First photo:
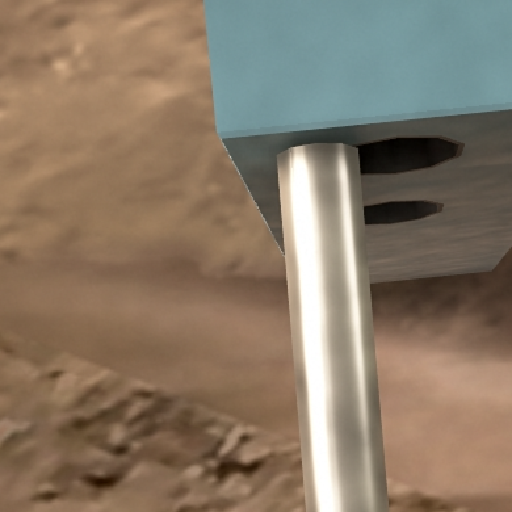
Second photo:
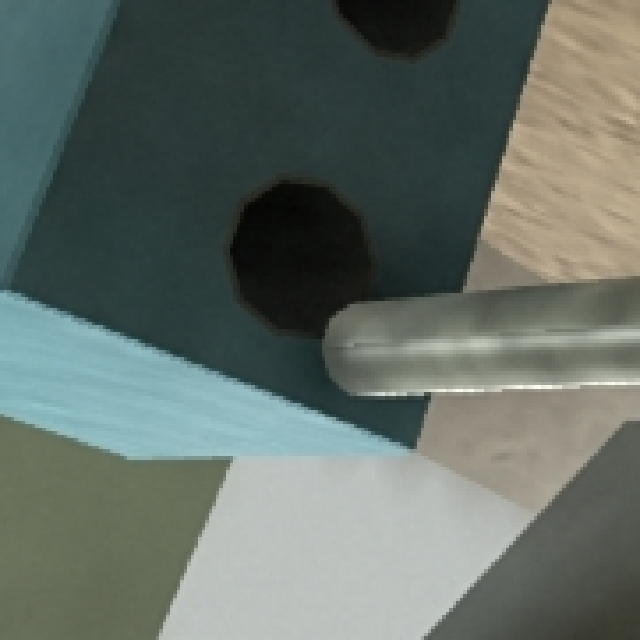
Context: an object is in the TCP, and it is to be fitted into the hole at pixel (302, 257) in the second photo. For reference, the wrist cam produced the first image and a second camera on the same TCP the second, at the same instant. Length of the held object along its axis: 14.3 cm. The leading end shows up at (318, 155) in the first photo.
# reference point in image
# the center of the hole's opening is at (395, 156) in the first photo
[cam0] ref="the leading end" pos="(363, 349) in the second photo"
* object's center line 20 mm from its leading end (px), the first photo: (333, 342)
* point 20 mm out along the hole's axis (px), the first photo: (414, 333)
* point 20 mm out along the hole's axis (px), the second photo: (436, 239)
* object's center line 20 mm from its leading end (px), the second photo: (501, 339)
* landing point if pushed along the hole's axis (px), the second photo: (359, 349)
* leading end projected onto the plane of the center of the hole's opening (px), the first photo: (317, 149)
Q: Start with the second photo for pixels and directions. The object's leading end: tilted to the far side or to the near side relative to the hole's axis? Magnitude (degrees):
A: 1° to the near side
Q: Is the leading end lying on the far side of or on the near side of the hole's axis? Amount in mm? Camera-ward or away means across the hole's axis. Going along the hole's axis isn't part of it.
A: 4.9 mm to the far side
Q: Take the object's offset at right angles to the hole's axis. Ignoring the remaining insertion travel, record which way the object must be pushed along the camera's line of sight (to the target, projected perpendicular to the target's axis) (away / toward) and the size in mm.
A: Toward, 4.9 mm
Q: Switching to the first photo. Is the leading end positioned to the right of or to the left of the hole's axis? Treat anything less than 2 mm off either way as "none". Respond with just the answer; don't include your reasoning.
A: left
